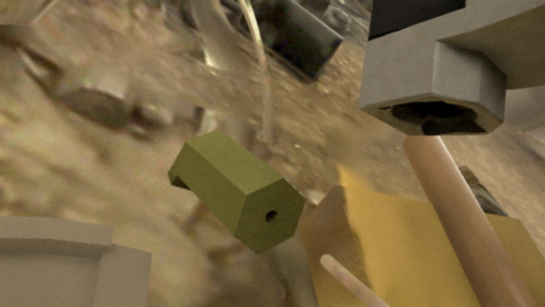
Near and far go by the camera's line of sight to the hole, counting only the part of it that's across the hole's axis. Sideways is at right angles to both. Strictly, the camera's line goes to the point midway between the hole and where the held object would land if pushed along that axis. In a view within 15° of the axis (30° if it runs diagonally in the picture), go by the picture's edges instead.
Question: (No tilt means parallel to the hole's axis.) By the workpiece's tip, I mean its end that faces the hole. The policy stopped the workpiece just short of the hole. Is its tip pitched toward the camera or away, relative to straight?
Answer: Its tip is pitched toward the camera.

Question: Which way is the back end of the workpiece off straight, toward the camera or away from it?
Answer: Away from the camera, by 5°.

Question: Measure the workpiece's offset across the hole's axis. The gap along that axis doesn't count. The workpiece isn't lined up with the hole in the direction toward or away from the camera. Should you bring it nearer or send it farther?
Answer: Nearer

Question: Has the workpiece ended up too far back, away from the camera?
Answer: Yes

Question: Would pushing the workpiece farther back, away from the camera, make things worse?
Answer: Yes
